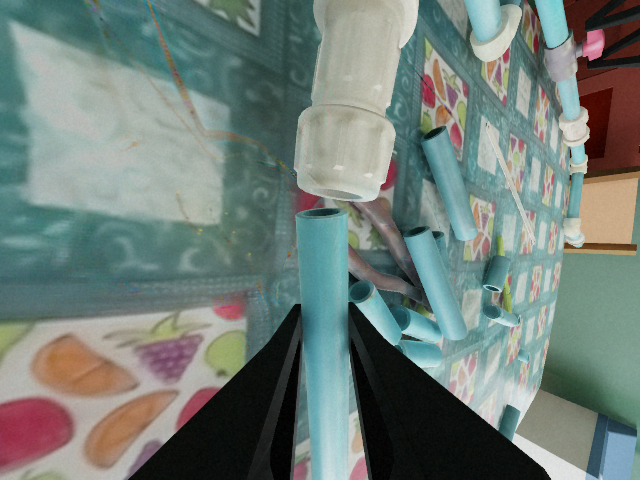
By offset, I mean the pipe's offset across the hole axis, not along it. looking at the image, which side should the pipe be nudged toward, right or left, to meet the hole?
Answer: right

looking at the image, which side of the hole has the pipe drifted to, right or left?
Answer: left

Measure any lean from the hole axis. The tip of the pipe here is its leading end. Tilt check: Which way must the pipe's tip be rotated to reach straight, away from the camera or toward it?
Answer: The tip must be rotated 13° away from the camera.

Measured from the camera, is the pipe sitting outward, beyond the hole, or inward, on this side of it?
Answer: Inward

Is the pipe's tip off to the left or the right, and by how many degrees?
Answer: The left, 11°

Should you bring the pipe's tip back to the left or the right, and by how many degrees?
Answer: The right, 11°

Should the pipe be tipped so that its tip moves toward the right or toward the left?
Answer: Its tip should move toward the right.
